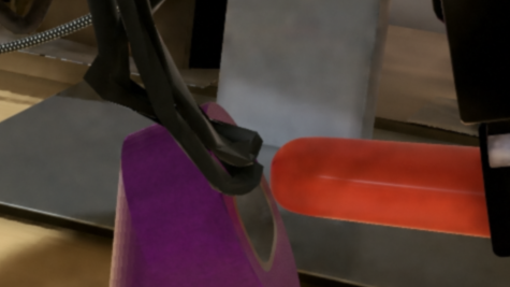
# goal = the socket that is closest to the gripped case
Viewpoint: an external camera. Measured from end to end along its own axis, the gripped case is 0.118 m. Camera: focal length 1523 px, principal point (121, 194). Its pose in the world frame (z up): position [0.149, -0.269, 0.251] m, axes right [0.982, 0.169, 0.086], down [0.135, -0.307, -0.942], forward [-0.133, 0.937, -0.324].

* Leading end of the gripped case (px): (271, 171)
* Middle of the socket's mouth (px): (255, 211)
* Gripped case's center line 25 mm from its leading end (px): (358, 179)
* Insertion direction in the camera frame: [-0.89, 0.36, 0.28]
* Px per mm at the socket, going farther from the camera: 0.7
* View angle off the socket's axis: 78°
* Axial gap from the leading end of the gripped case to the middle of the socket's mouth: 4.3 mm
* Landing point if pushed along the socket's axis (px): (257, 176)
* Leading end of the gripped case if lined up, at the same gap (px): (269, 205)
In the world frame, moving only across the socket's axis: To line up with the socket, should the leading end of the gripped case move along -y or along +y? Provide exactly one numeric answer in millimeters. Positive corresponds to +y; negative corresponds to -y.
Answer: -22.6
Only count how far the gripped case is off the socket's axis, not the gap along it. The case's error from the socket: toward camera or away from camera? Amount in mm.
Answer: Away from camera, 21.0 mm.
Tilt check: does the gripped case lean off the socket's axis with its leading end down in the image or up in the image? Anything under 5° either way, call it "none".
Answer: Up
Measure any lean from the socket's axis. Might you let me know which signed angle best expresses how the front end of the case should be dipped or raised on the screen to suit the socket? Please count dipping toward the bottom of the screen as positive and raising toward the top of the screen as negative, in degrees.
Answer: +27°
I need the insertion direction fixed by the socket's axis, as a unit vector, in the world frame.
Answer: [-0.86, 0.00, -0.50]
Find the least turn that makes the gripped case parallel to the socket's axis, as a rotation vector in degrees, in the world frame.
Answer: [-2, -27, 3]
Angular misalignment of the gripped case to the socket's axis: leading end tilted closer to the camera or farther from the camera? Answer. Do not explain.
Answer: Closer
